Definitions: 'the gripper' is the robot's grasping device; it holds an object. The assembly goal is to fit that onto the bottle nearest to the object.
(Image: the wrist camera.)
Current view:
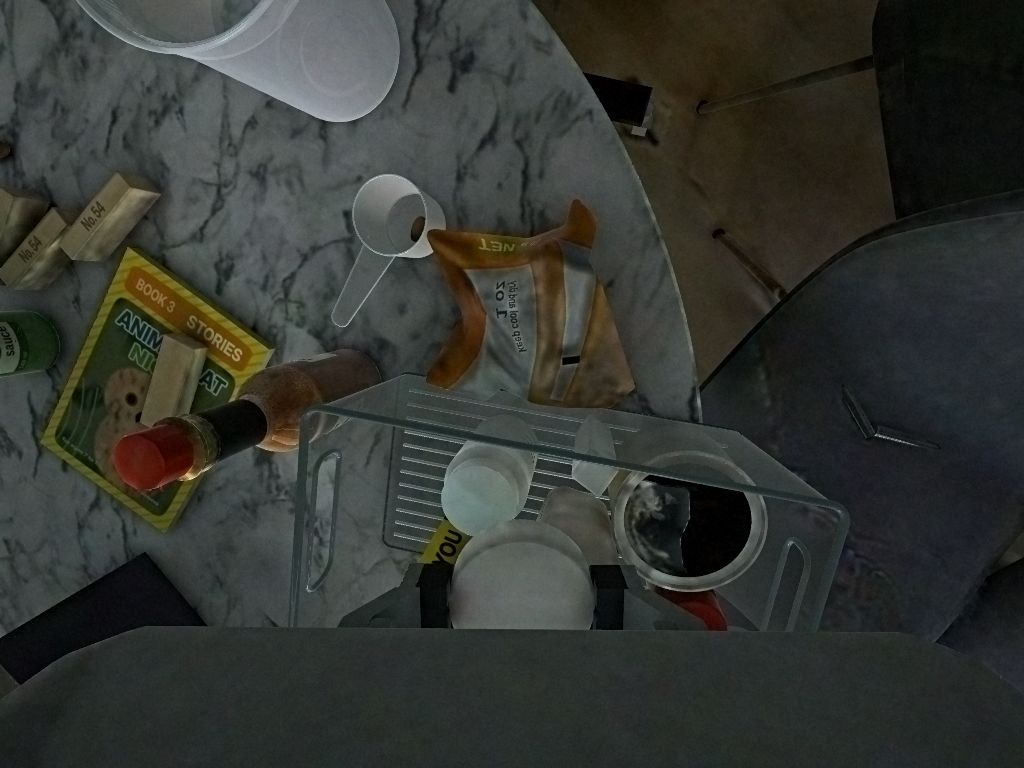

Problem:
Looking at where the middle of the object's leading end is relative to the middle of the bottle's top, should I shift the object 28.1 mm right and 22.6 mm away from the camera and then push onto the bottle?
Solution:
No. That move goes the wrong way. Tilt the object's rear end 7° left, pivoting on its leading end. Shift the object 28.1 mm left and 22.6 mm away from the camera. Then slide it straight on.

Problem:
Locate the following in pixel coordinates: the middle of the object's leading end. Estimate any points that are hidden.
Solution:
(521, 582)

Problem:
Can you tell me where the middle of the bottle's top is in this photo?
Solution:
(478, 501)

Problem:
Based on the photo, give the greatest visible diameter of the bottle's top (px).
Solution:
77

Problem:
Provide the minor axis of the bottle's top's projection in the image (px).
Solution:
69

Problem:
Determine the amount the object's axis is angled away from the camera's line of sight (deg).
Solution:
34

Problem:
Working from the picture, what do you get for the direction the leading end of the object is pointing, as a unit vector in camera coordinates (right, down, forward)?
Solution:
[0.01, -0.20, 0.98]

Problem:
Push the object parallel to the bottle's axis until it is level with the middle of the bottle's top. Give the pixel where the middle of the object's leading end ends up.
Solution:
(542, 483)

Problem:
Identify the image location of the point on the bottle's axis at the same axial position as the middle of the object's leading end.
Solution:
(427, 605)
